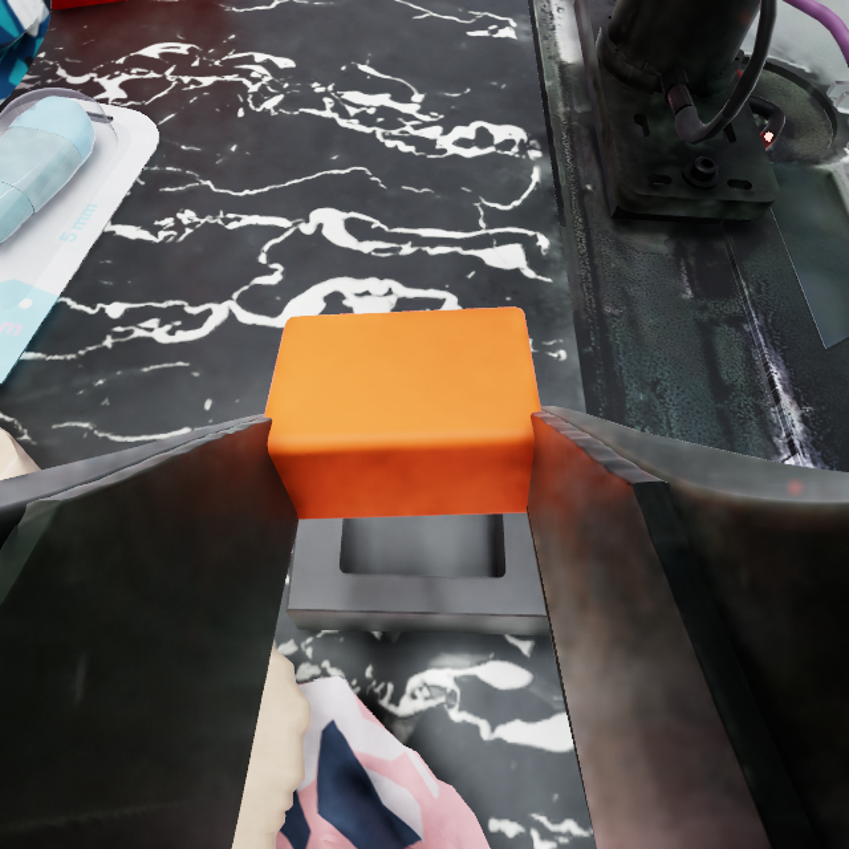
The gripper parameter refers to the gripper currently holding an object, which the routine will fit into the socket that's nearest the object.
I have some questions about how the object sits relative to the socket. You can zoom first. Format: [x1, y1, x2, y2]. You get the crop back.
[210, 290, 640, 720]
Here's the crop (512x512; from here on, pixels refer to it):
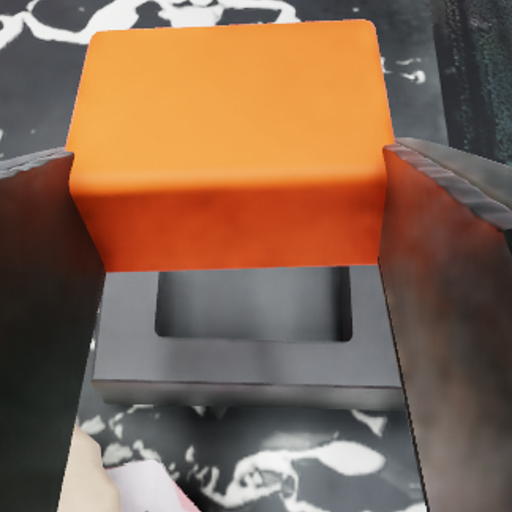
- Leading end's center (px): (239, 189)
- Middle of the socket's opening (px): (255, 270)
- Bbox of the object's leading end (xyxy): [91, 114, 387, 277]
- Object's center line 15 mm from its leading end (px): (232, 126)
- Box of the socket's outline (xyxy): [153, 204, 353, 342]
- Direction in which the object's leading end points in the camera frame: [0.05, 0.65, 0.76]
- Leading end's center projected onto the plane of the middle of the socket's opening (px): (230, 299)

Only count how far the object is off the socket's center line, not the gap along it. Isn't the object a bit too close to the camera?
Yes

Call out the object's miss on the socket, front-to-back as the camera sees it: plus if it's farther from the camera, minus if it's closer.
-7.8 mm

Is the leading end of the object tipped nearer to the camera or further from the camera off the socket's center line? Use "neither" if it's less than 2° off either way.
Nearer

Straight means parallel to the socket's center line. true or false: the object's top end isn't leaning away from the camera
false

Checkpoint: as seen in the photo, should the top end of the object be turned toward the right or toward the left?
right

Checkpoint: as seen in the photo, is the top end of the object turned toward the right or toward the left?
left

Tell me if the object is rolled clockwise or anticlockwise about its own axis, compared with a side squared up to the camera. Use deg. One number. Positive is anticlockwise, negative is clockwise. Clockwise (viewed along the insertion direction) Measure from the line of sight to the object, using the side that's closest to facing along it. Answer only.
-6

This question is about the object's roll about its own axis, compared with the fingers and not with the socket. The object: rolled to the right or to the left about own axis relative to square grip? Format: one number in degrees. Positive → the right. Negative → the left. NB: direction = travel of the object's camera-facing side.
0

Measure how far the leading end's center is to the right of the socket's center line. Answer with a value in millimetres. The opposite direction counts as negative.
-4.9

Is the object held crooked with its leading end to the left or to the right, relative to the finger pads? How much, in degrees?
2° left
